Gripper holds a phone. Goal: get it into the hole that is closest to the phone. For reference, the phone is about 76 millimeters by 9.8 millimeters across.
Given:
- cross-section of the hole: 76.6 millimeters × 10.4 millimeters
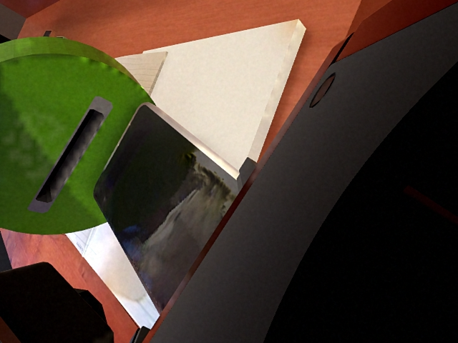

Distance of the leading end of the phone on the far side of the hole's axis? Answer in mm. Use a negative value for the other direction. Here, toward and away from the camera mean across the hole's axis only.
-1
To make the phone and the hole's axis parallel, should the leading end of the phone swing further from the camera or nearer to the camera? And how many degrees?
nearer, 1°
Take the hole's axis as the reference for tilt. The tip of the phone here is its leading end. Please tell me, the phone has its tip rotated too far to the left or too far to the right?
Too far to the left.
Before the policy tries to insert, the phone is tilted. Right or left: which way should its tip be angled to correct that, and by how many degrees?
Right, 7 degrees
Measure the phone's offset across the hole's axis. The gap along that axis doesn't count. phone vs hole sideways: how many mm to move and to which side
33 mm, left
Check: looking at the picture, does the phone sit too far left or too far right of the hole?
Too far right
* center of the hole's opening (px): (69, 158)
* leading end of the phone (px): (121, 148)
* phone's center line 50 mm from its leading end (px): (152, 185)
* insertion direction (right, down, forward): [-0.48, -0.54, 0.69]
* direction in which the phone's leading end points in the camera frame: [-0.58, -0.48, 0.65]
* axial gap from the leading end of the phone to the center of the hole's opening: 9 mm
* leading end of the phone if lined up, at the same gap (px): (71, 165)
